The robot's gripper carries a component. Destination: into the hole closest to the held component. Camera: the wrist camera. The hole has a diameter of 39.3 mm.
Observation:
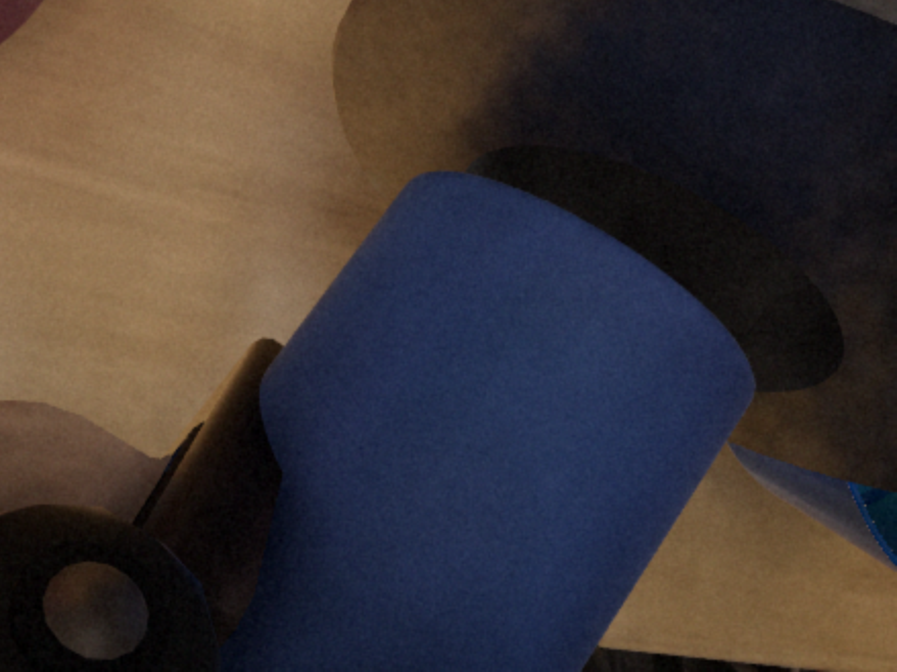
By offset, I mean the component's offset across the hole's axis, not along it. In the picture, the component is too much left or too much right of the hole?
Too much left

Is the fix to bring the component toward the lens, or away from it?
Away from the lens, 2.3 mm.

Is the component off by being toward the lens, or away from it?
Toward the lens, 2.3 mm.

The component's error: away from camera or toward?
Toward the camera.

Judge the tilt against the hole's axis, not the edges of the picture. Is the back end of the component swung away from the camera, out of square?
Yes

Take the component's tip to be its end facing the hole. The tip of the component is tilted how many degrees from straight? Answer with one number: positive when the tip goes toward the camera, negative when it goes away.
+5°

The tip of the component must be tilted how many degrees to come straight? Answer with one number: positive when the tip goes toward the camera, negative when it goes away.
-5°
